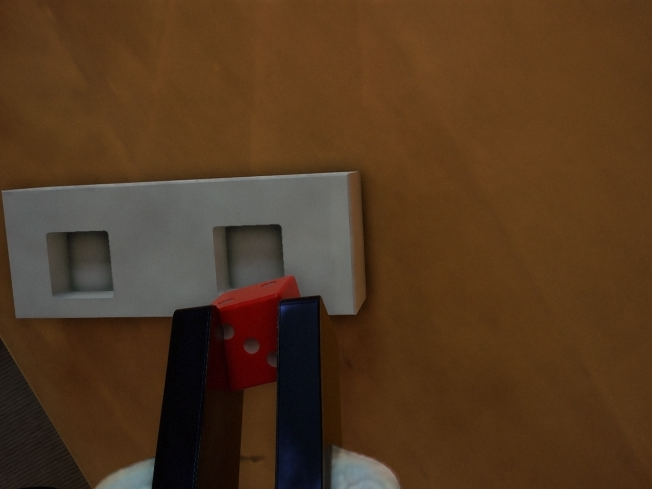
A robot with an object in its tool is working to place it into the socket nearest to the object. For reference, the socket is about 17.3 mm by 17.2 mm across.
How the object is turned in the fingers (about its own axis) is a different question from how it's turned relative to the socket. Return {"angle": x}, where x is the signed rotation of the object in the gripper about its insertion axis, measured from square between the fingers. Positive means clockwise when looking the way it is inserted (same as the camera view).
{"angle": -9}
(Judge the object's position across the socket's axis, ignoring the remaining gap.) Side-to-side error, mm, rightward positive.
12.8 mm
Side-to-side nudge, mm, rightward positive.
-12.8 mm
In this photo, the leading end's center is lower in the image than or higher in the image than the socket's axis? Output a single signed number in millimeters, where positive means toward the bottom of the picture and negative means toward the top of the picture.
7.0
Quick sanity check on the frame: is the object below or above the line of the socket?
Below
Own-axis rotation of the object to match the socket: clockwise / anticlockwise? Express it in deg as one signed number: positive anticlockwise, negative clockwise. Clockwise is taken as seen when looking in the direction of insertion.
-13
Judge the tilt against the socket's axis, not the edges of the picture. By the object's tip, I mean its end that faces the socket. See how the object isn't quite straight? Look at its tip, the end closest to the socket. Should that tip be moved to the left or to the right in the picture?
Right
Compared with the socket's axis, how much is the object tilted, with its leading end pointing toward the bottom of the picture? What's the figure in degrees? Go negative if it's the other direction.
-3
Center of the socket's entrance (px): (248, 260)
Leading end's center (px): (269, 320)
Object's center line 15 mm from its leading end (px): (250, 344)
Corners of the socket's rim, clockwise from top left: (212, 226), (281, 223), (285, 295), (217, 296)
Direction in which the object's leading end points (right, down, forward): [0.13, -0.18, 0.98]
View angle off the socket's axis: 19 degrees
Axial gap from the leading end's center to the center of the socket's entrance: 29.1 mm
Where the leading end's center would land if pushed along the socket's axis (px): (300, 290)
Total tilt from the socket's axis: 4 degrees
